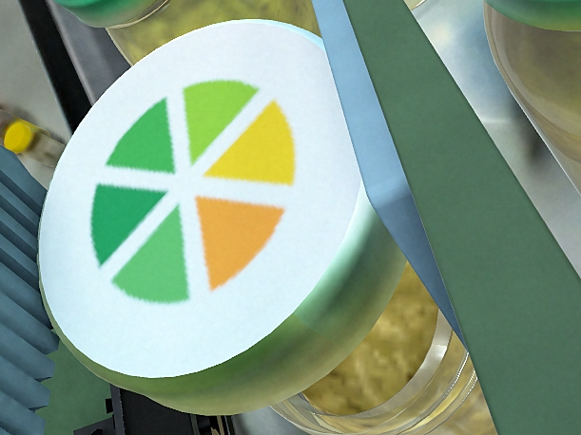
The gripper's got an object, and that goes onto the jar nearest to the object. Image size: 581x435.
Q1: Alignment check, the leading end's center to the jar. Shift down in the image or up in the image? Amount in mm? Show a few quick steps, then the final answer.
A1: Leading end at [234, 220], jar at [332, 301]
Gap along the axis ≈ 35.9 mm
Pushed straight on, it lands at [350, 273]
Its miss has a component of 33.4 px up in the image
Scale that way ≈ 5.63 px/mm
Offset = 33.4 / 5.63 = 5.9 mm
Final answer: Down, 5.9 mm
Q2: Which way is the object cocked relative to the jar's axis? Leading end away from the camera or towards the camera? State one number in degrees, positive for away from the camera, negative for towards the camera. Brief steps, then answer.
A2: Leading end at [234, 220]
10 mm back along its center line: [196, 191]
If it were straight, that would be at [190, 199]
The difference has a component of 1.6 px towards the camera
At about 5.68 px/mm, that's 1.6 / 5.68 = 0.3 mm
Its rear end leans asin(0.3 / 10) = 2° that way, so its leading end points away from the camera
Final answer: 2
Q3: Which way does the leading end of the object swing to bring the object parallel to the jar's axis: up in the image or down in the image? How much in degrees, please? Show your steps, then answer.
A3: Leading end at [234, 220]
10 mm back along its center line: [196, 191]
If it were straight, that would be at [190, 199]
The difference has a component of 9.3 px up in the image
At about 7.74 px/mm, that's 9.3 / 7.74 = 1.2 mm
Its rear end leans asin(1.2 / 10) = 7° that way, so its leading end points down in the image
Final answer: Up, 7°
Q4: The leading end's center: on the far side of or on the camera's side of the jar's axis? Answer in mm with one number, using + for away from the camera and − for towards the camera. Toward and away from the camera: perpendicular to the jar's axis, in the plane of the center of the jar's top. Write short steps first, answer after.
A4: Leading end at [234, 220], jar at [332, 301]
Gap along the axis ≈ 35.9 mm
Pushed straight on, it lands at [350, 273]
Its miss has a component of 6.2 px towards the camera
Scale that way ≈ 4.99 px/mm
Offset = 6.2 / 4.99 = 1.2 mm
Final answer: -1.2
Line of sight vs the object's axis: 38°
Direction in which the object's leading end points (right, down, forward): [0.50, 0.43, 0.75]
